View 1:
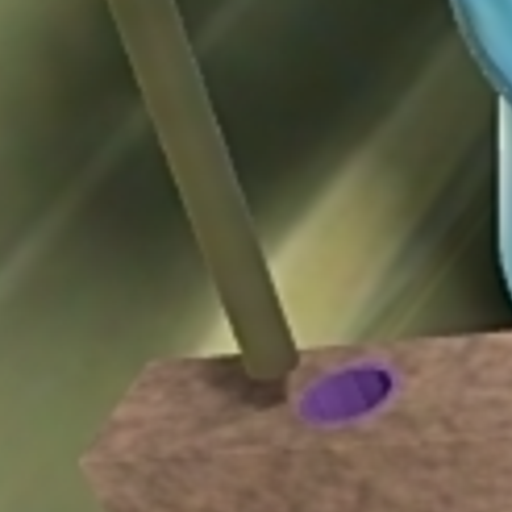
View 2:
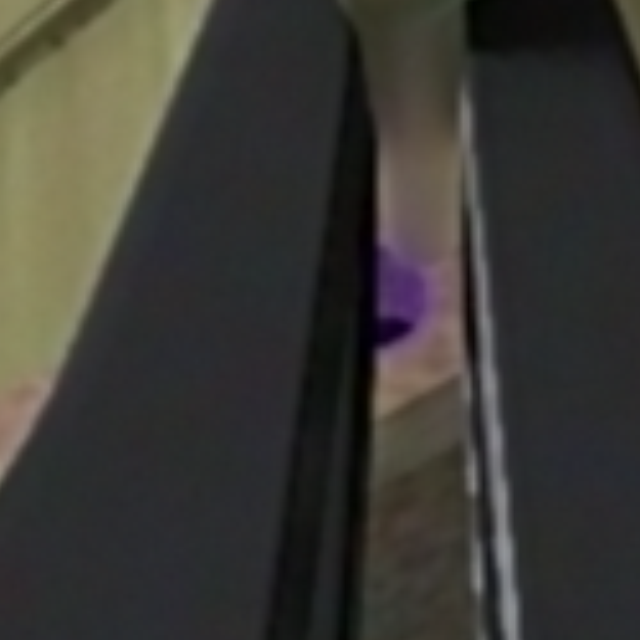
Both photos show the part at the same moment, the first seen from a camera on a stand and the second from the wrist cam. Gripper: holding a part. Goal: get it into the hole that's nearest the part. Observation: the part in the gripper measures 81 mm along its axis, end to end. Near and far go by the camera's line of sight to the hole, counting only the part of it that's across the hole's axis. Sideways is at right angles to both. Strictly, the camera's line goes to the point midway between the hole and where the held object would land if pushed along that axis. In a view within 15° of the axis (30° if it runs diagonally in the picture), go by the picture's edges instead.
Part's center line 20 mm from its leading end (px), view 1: (189, 140)
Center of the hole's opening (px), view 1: (349, 393)
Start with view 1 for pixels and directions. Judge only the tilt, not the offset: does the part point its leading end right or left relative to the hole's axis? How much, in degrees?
2.9 degrees left
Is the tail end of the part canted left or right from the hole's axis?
Right
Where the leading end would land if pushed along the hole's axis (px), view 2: (426, 245)
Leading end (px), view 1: (274, 366)
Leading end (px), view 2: (425, 233)
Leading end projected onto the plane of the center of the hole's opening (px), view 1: (292, 405)
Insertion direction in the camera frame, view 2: [0.03, 0.34, 0.94]
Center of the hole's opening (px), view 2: (371, 297)
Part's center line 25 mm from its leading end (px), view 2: (423, 169)
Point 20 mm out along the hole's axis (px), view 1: (261, 181)
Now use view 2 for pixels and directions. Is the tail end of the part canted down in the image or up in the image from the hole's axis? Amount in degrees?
3.6 degrees down
